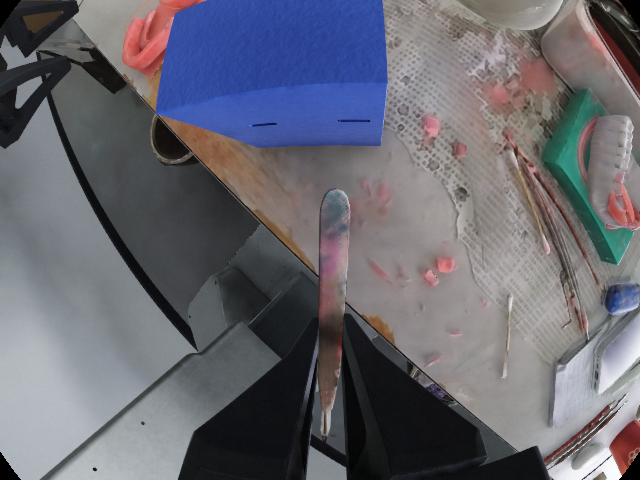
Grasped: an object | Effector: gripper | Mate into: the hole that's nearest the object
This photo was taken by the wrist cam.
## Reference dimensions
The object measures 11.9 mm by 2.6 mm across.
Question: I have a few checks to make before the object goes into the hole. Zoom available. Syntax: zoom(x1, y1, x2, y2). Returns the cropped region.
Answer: zoom(240, 50, 470, 280)
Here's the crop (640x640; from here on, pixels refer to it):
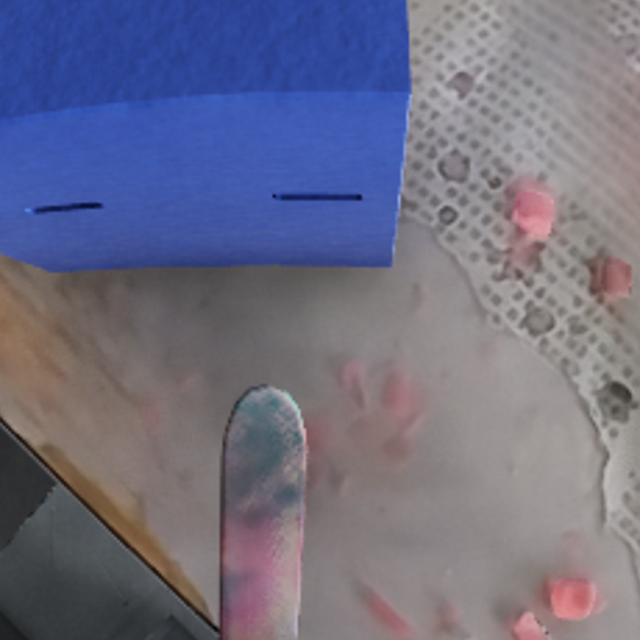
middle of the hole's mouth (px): [317, 196]
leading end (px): [266, 384]
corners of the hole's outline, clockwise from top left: [271, 193], [362, 194], [362, 200], [274, 200]
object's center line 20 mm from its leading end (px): [262, 527]
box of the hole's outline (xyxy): [271, 193, 362, 200]
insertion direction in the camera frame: [0.02, -0.98, -0.17]
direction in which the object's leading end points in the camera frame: [0.03, -0.99, -0.14]
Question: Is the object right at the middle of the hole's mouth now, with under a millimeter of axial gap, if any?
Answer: no
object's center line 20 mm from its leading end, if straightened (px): [262, 526]
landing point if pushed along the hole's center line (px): [270, 192]
